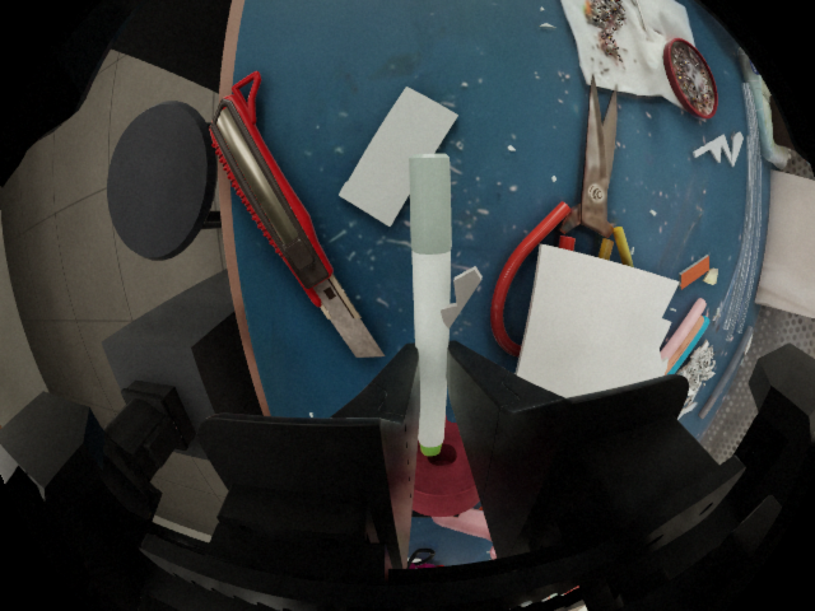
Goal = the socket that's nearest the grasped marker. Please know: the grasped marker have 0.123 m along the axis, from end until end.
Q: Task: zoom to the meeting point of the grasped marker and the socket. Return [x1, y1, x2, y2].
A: [360, 380, 490, 510]
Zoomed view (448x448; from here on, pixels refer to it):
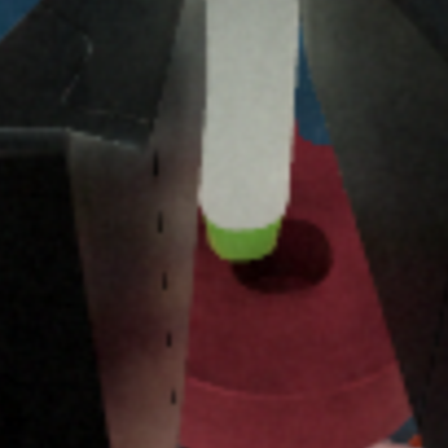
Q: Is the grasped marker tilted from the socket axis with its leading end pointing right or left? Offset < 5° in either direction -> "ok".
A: ok
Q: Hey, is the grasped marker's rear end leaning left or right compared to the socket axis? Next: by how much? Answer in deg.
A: right, 1.4°
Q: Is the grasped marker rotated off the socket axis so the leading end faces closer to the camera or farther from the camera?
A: farther
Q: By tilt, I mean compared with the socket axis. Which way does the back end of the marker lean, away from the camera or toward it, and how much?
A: Toward the camera, 7.6 degrees.
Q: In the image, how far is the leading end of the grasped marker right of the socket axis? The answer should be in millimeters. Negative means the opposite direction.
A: -5
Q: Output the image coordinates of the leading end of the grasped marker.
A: [242, 237]
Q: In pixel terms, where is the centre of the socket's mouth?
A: [280, 254]
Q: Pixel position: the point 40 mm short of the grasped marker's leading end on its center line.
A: [245, 35]
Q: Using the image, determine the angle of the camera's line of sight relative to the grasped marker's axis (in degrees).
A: 34.6°
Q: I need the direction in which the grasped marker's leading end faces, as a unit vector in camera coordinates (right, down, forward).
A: [0.04, 0.88, 0.47]
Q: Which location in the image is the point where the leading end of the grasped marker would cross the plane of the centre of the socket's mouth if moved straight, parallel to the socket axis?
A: [242, 256]
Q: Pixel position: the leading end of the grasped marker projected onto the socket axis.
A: [280, 235]
